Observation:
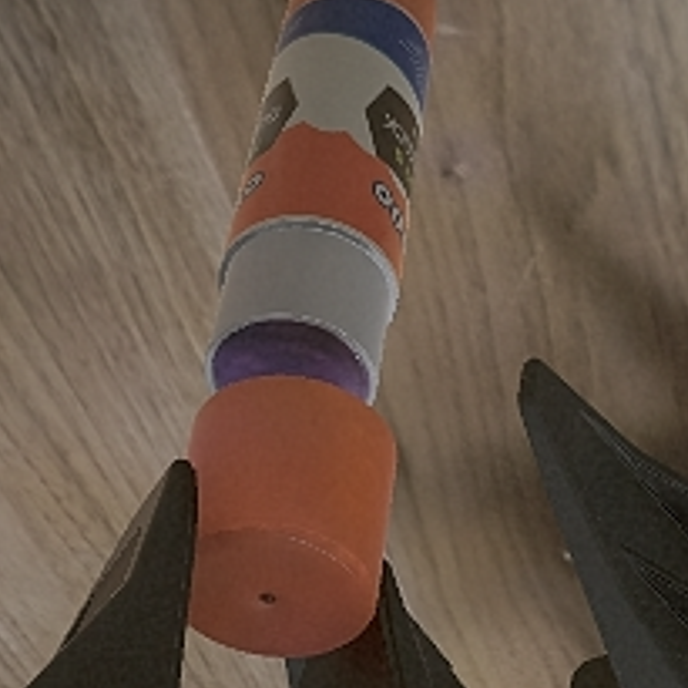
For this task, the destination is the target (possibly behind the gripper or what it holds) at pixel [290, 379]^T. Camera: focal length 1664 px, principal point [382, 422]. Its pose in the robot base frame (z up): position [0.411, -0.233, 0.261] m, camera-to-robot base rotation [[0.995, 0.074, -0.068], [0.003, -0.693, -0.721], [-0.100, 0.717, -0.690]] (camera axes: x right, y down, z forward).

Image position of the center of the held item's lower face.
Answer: [293, 447]
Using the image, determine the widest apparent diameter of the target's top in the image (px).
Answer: 175
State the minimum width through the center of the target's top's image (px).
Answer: 122
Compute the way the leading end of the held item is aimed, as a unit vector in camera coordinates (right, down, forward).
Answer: [0.09, -0.73, 0.68]
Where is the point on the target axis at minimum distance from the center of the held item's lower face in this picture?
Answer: [271, 472]
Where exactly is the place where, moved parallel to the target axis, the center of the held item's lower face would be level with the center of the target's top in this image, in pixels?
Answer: [311, 354]
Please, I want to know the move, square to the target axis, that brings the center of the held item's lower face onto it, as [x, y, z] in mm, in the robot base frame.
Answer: [-3.2, -5.3, 0.0]
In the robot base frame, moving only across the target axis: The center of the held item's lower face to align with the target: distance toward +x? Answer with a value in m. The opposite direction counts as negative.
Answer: -0.0032
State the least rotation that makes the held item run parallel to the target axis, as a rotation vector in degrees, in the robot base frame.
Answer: [-1, 0, 0]
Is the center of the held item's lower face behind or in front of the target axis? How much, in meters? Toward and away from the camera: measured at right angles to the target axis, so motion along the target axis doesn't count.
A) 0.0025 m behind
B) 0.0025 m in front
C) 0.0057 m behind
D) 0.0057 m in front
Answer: D
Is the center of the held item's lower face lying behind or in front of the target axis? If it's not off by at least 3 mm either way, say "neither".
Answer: in front
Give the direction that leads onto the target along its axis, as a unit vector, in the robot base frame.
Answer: [0.00, 0.00, -1.00]
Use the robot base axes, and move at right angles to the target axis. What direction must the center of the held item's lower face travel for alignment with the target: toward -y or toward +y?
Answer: -y
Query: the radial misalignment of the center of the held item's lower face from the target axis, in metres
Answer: 0.0062
